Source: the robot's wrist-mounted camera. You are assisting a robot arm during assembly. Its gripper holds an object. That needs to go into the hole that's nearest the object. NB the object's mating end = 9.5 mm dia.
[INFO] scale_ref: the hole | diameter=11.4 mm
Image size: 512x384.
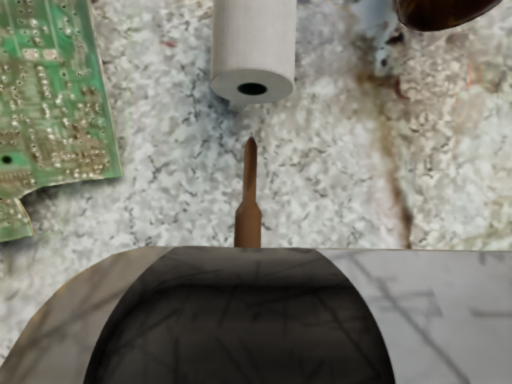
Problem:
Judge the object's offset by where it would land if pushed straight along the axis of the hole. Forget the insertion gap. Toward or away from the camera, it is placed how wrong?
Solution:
Too much toward the camera
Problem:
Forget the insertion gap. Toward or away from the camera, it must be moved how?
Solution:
Away from the camera
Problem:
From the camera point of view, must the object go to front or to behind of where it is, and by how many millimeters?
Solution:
To behind, 6.0 mm
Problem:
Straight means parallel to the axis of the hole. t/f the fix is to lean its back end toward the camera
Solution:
false
